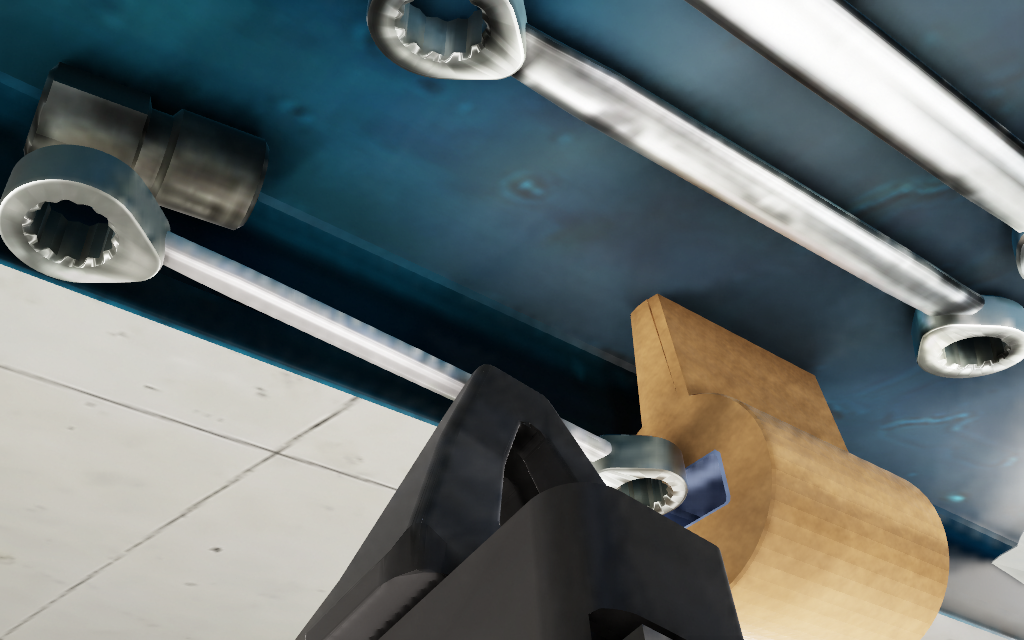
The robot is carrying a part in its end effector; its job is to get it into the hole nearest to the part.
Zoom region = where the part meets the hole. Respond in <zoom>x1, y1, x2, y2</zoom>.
<zoom>540, 390, 780, 630</zoom>
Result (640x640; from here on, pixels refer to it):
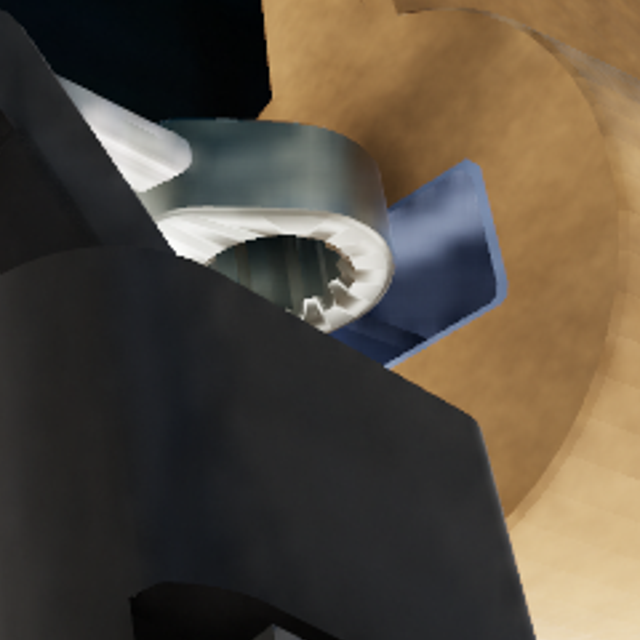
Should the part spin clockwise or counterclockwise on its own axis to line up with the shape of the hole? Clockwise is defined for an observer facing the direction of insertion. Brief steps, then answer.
Across its leading end, its midline runs from [305, 305] to [401, 241]
Matched to the hole, that would run from [305, 303] to [401, 243]
So it's rolled about 2° counterclockwise
Answer: Clockwise
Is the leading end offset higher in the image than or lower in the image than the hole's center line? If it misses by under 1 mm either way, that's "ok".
ok
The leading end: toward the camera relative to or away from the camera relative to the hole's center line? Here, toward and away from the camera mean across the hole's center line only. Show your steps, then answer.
Leading end at [352, 274], hole at [380, 292]
Gap along the axis ≈ 1.2 mm
Pushed straight in, it lands at [364, 278]
Its miss has a component of 19.6 px away from the camera
Scale that way ≈ 9.93 px/mm
Offset = 19.6 / 9.93 = 2.0 mm
Answer: Away
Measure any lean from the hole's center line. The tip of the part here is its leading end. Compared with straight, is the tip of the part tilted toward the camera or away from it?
The tip is tilted 3° toward the camera.
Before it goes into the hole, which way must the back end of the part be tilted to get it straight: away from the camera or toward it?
The back end must be tilted 3° toward the camera.
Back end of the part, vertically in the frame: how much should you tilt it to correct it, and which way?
3°, down
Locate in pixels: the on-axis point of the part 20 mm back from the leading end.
[143, 177]
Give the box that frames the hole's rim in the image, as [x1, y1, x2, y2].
[270, 163, 500, 418]
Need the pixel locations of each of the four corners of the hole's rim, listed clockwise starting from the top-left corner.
[270, 287], [468, 163], [500, 297], [294, 418]
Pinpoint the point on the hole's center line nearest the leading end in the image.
[368, 287]
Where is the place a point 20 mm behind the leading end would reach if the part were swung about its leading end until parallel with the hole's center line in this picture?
[147, 194]
